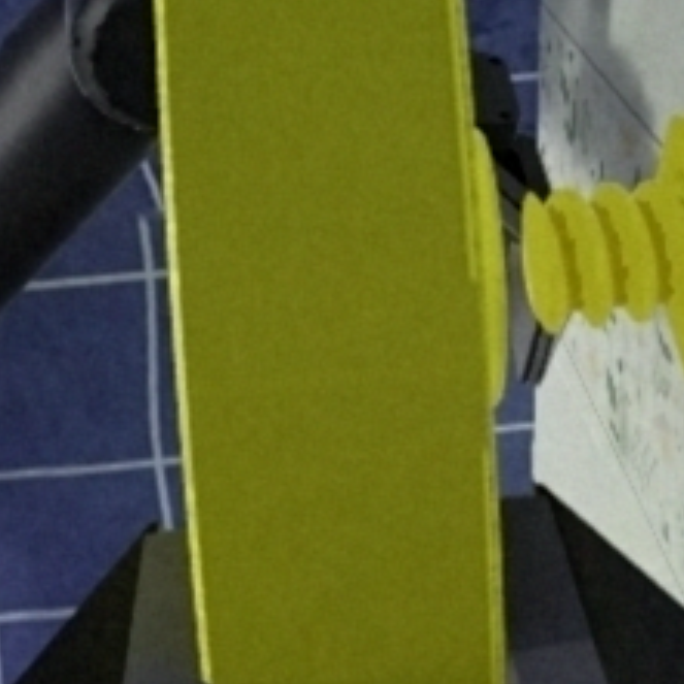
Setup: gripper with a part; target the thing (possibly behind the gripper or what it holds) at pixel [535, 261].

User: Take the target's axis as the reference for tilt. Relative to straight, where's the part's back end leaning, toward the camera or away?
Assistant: It's leaning away from the camera.
